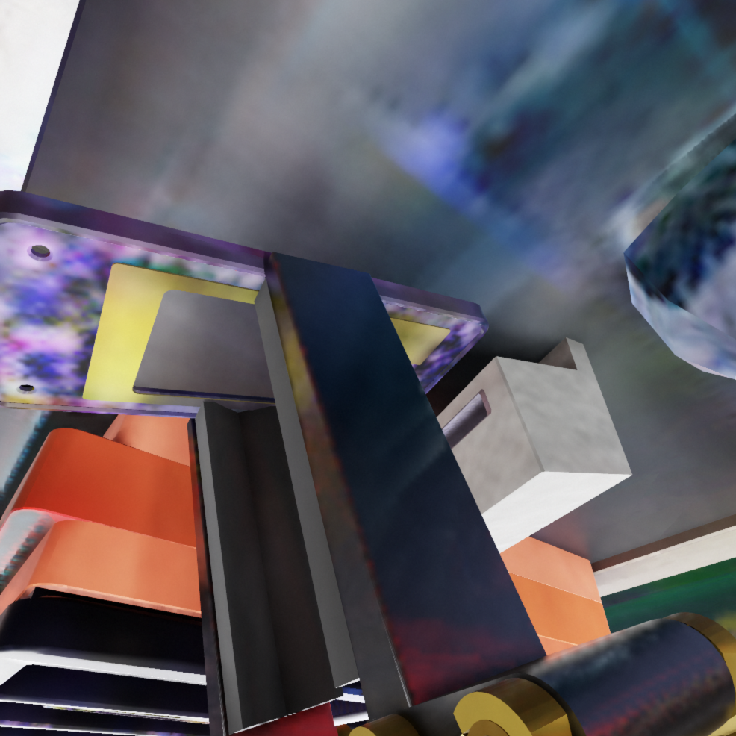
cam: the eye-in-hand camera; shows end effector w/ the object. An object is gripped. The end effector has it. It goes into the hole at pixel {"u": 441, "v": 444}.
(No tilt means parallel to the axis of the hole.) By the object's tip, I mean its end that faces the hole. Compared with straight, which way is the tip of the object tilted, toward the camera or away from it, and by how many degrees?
Away from the camera, 5°

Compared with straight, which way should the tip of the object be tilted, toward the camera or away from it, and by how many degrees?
Toward the camera, 5°

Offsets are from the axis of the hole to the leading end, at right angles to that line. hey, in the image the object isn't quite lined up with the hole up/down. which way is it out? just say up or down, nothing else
up

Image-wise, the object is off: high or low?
High

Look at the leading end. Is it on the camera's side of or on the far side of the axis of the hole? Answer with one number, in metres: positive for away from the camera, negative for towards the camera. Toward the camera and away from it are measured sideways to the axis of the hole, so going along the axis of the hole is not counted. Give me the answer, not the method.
-0.0341

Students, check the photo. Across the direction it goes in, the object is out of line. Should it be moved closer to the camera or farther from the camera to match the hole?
Farther

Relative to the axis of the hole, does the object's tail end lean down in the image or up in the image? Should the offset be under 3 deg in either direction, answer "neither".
neither

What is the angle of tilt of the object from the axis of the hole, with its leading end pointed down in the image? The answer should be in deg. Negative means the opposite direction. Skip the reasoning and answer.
-1

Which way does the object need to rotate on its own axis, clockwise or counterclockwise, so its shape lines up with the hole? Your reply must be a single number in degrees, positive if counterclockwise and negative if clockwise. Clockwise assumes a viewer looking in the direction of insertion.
0

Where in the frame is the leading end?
(435, 373)

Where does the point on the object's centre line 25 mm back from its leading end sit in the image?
(361, 363)

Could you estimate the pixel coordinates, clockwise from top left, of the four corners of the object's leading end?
(484, 308), (494, 327), (394, 427), (389, 410)

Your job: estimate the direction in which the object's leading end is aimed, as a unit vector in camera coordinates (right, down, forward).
[0.83, 0.11, 0.55]

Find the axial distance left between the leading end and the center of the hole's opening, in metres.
0.0283

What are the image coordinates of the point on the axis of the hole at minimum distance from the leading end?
(373, 439)

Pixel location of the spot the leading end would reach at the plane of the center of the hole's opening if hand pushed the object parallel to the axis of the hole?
(510, 384)
